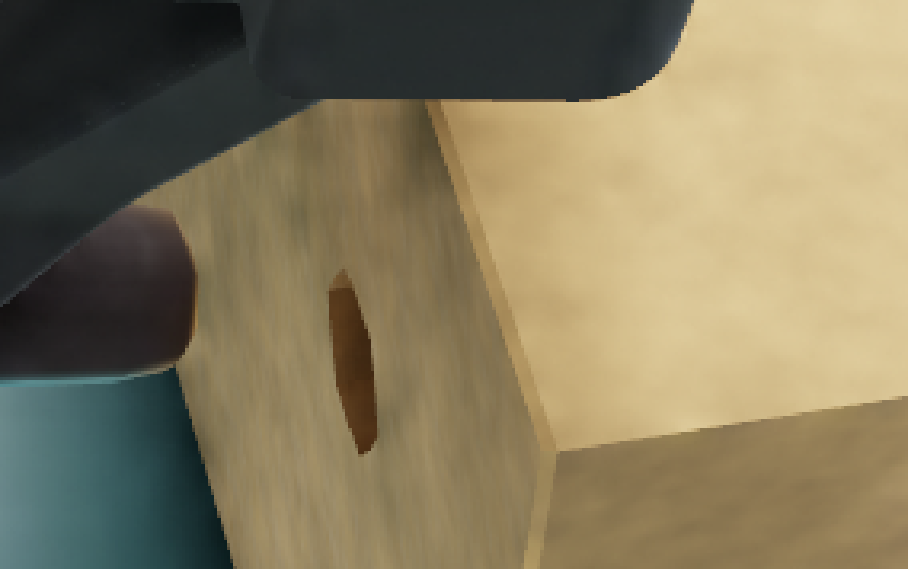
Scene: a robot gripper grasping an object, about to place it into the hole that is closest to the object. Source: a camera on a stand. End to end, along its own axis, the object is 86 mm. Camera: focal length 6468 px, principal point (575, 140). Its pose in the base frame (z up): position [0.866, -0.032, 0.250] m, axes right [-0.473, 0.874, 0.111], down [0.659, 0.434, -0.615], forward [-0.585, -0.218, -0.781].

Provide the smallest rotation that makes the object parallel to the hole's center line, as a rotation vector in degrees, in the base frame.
[5, 5, 2]
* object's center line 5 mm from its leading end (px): (97, 293)
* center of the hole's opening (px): (352, 362)

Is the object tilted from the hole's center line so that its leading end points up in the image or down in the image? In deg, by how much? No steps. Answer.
down, 6.2°

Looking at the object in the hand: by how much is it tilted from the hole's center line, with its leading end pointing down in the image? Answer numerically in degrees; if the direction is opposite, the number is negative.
6.2
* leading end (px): (184, 290)

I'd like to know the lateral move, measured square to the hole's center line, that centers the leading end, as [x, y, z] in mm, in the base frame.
[4.3, 4.1, -0.7]
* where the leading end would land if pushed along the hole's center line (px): (327, 268)

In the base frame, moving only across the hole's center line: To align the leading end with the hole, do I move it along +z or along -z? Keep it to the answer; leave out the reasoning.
-z

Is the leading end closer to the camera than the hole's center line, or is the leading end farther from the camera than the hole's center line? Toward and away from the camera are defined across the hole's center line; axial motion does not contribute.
farther

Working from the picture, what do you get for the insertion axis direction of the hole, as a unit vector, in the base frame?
[-0.69, 0.72, 0.00]

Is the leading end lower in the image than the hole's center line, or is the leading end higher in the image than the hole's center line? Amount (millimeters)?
higher, 5.3 mm

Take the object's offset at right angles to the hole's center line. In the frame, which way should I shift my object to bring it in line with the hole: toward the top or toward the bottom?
bottom

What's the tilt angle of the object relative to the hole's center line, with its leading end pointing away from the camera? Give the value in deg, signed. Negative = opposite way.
4.8

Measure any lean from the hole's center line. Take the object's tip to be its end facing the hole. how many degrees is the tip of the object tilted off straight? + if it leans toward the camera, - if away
-4.8°
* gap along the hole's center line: 8.1 mm
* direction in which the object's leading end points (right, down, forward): [0.95, -0.03, 0.32]
